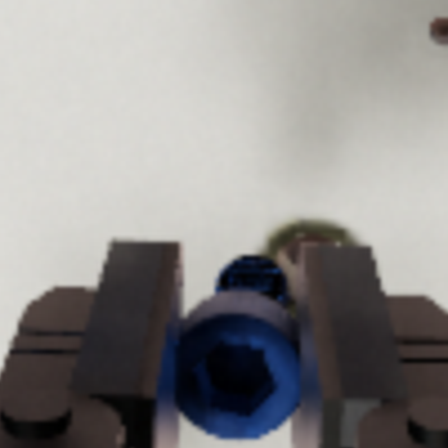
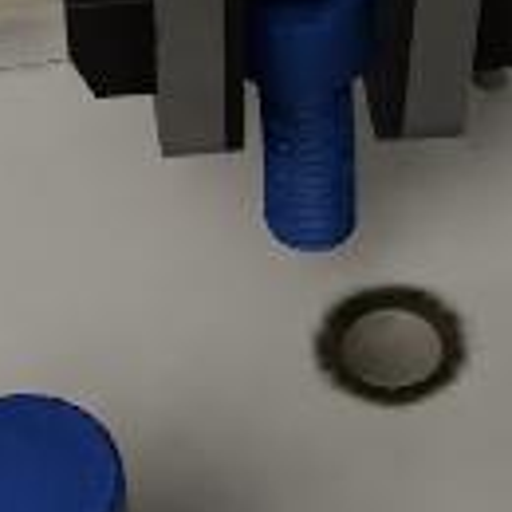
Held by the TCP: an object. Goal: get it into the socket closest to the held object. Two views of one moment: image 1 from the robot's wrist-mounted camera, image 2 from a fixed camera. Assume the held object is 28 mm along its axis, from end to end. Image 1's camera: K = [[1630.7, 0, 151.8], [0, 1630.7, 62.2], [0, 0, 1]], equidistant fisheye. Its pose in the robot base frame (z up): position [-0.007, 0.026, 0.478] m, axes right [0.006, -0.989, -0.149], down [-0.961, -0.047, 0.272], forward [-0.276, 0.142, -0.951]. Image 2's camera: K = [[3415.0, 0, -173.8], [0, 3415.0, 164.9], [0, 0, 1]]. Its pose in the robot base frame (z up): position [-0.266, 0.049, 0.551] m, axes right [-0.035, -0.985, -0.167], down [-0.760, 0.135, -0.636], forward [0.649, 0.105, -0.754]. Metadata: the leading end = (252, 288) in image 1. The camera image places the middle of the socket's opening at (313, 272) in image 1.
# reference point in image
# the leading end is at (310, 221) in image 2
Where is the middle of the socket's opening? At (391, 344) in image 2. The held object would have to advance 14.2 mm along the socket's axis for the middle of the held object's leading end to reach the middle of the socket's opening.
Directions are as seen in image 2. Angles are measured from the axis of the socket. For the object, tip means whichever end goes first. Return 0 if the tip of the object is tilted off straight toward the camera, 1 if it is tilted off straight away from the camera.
0

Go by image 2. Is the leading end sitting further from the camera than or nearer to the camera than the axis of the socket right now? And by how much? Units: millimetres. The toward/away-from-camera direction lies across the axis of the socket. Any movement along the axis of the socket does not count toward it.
Further, 3.4 mm

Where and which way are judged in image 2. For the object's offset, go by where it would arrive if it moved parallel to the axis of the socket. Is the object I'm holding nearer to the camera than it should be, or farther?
It's farther than it should be.

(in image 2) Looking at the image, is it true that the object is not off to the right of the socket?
Yes

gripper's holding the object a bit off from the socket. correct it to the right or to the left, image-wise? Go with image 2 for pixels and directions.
to the right

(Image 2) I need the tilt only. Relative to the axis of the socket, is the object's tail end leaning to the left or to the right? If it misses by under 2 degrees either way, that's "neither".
neither
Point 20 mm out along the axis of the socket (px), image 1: (302, 346)
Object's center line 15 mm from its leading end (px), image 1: (244, 332)
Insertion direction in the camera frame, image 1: [0.15, -0.27, 0.95]
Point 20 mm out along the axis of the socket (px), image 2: (381, 203)
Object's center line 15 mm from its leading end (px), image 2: (303, 93)
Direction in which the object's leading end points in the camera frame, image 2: [0.14, 0.73, 0.67]
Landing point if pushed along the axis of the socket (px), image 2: (320, 319)
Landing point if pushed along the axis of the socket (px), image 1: (264, 239)
